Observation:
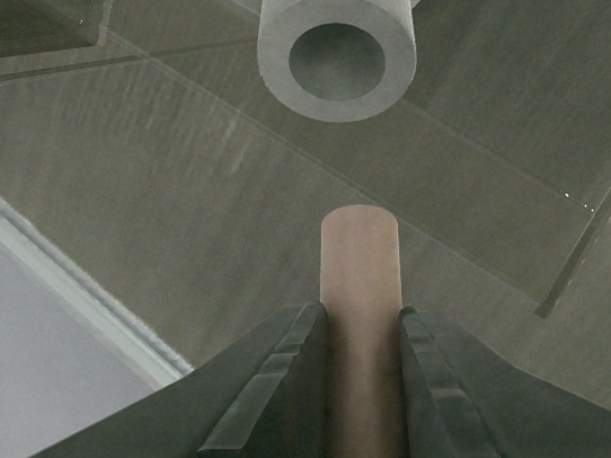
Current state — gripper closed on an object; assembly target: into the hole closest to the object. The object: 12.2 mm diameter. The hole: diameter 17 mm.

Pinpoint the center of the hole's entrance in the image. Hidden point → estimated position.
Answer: (337, 64)

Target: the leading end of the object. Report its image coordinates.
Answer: (359, 226)

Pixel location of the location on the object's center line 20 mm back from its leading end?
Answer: (361, 340)

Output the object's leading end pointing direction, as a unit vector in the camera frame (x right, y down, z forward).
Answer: [-0.07, -0.83, 0.56]

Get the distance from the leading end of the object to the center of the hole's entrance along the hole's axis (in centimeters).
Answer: 2.86

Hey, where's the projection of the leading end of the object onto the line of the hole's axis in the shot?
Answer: (338, 182)

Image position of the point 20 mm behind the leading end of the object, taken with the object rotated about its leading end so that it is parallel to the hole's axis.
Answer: (362, 333)

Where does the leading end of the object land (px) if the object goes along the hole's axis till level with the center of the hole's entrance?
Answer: (356, 108)

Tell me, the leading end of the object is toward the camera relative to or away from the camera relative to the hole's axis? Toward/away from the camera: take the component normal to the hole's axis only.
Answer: Away

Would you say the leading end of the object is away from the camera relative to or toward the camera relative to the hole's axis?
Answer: Away

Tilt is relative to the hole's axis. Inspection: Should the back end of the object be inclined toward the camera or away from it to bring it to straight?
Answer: The back end should be inclined 6° toward the camera.
